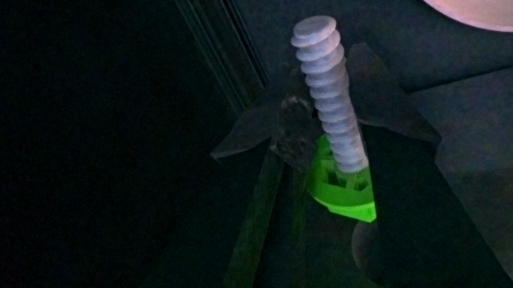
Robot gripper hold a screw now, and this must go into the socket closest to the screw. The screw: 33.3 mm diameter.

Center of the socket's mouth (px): (401, 238)
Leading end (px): (363, 185)
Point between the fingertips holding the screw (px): (330, 63)
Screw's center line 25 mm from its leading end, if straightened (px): (344, 124)
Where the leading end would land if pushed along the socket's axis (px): (380, 238)
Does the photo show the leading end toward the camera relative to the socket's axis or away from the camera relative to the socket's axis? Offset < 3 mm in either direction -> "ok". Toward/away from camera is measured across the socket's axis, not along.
ok
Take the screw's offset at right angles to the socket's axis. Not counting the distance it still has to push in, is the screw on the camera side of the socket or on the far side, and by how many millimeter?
On the far side, 2.2 mm.
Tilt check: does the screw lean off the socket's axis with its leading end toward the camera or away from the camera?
Away
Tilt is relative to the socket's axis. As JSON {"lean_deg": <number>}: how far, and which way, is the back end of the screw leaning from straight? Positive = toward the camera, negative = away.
{"lean_deg": 5}
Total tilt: 5°
